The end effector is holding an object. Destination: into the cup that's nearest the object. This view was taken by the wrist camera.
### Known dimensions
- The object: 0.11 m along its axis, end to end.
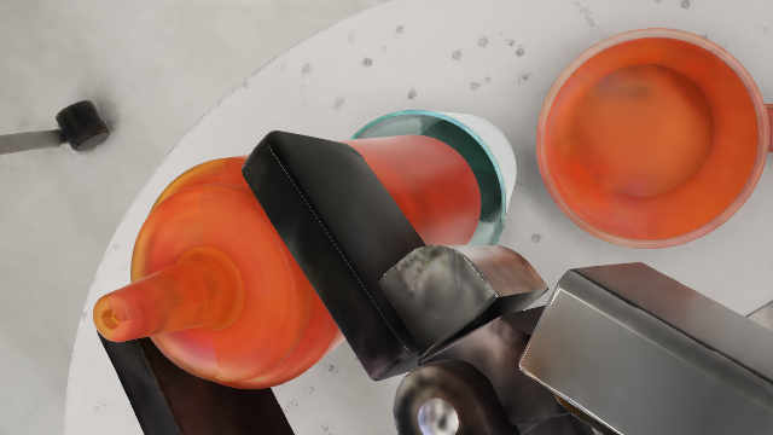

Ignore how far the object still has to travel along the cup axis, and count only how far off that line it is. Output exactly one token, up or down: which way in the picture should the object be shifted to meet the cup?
down
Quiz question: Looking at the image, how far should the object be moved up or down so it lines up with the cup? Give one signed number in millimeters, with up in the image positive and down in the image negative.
-1 mm
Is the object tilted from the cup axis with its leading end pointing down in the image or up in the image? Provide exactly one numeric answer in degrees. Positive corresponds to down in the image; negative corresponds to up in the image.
-1
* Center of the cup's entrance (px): (413, 203)
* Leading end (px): (415, 201)
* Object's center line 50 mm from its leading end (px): (349, 247)
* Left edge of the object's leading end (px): (351, 198)
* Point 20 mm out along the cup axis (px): (391, 217)
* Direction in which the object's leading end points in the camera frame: [0.29, -0.19, 0.94]
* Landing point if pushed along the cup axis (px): (418, 199)
